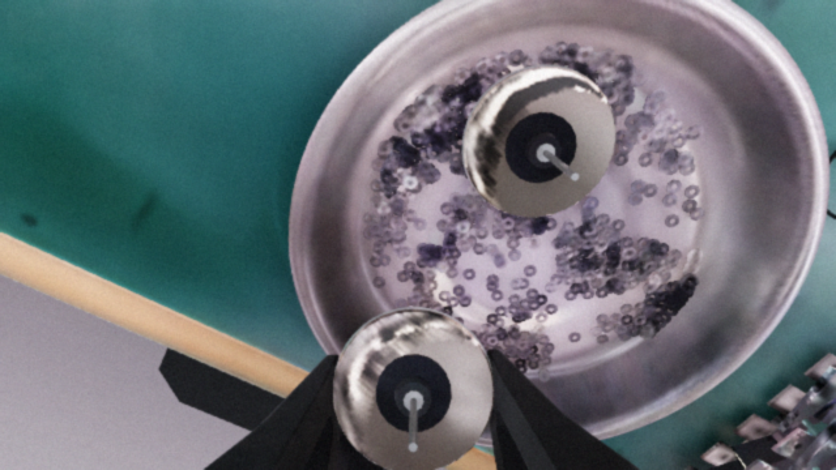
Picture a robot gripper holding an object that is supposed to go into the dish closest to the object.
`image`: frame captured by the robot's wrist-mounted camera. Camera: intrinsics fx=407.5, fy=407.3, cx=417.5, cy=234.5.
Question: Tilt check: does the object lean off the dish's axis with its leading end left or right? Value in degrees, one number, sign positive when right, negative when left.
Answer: -7
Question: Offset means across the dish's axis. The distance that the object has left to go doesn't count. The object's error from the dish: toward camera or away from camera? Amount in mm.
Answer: Away from camera, 17 mm.
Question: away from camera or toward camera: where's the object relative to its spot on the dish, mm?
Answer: away from camera, 17 mm
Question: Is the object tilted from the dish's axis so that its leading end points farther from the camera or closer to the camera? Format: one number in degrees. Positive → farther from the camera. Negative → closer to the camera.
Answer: +25
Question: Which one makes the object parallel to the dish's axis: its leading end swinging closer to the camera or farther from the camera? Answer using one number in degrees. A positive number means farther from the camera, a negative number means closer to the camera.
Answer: -25
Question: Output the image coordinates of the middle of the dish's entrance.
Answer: [547, 269]
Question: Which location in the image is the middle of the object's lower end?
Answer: [413, 385]
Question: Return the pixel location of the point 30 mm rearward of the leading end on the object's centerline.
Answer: [413, 442]
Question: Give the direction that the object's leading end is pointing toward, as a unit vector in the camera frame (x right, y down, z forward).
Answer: [-0.01, 0.04, 1.00]
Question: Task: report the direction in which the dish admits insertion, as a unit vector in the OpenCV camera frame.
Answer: [0.02, -0.40, 0.92]
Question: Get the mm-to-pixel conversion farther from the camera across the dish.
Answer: 3.4
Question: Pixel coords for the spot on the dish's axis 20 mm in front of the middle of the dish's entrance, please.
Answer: [572, 314]
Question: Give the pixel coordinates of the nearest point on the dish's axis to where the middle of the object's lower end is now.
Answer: [565, 301]
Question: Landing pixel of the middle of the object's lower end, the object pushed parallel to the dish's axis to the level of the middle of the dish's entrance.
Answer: [415, 346]
